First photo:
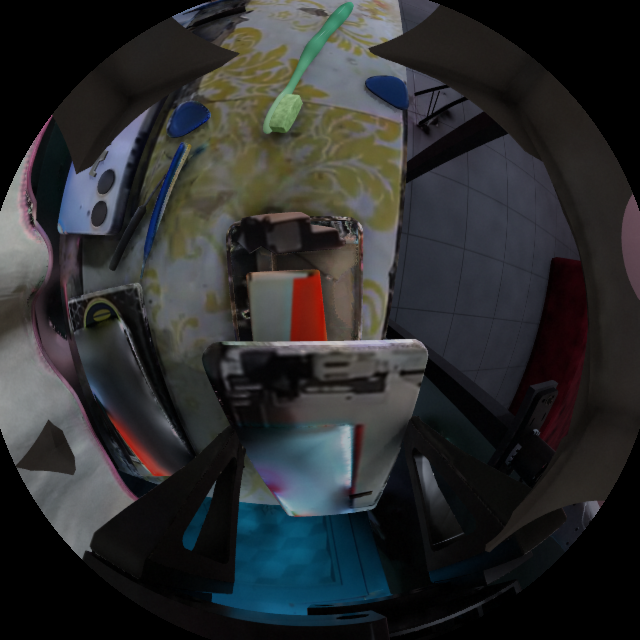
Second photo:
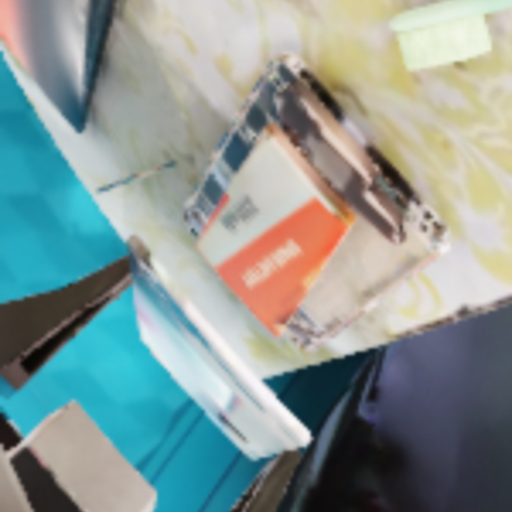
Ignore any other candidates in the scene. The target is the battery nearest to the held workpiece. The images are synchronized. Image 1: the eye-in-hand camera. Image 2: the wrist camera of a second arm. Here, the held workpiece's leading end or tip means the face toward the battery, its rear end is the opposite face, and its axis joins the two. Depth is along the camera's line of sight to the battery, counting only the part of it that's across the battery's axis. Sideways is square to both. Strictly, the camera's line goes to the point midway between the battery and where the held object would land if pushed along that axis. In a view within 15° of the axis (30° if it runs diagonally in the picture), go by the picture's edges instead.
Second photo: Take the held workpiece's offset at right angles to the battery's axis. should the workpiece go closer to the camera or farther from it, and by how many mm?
closer to the camera, 33.9 mm
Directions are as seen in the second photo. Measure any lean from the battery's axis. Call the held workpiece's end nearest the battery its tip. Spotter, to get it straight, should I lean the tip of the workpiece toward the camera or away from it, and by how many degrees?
Away from the camera, 9°
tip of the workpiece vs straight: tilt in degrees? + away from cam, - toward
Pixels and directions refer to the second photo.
-9°
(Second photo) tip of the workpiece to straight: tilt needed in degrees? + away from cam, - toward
+9°
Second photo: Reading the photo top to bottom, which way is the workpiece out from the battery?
Toward the bottom
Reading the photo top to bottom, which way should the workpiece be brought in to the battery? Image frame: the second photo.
Toward the top
